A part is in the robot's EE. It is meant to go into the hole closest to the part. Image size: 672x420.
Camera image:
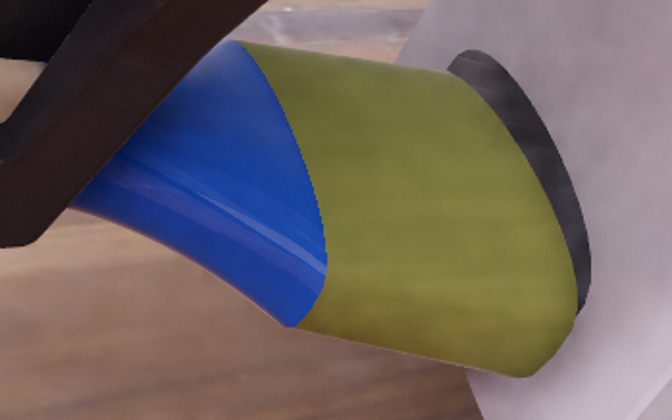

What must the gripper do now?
Swing the part's back end 2.2° up in the image and 5.6° farther from the camera, pivoting on its leading end. Move the part 4.0 mm up in the image and 0.8 mm closer to the camera. Then guide it straight in.
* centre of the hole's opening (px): [496, 190]
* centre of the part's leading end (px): [473, 213]
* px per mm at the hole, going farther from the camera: 3.9
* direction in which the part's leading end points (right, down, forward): [0.75, 0.15, 0.64]
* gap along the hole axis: 2.9 mm
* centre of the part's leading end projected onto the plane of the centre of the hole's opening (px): [488, 215]
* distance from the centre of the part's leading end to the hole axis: 4.1 mm
